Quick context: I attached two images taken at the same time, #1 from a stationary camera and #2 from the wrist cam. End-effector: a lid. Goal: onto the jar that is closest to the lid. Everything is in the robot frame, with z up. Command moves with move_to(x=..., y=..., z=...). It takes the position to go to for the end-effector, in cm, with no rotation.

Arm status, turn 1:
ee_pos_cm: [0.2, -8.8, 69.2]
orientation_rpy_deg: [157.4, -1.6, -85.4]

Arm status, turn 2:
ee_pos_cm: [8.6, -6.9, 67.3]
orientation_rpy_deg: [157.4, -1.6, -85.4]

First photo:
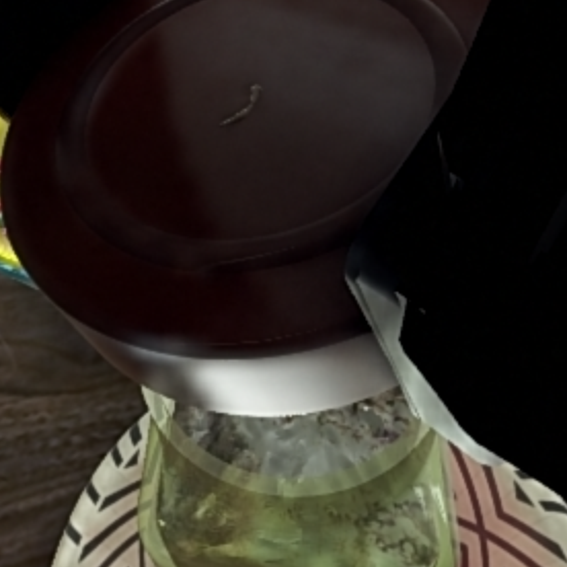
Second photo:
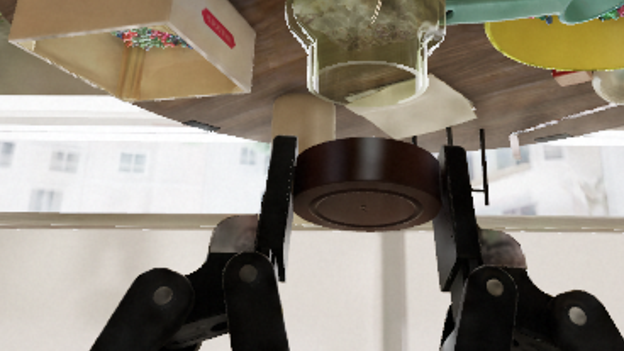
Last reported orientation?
[157.4, -1.6, -85.4]
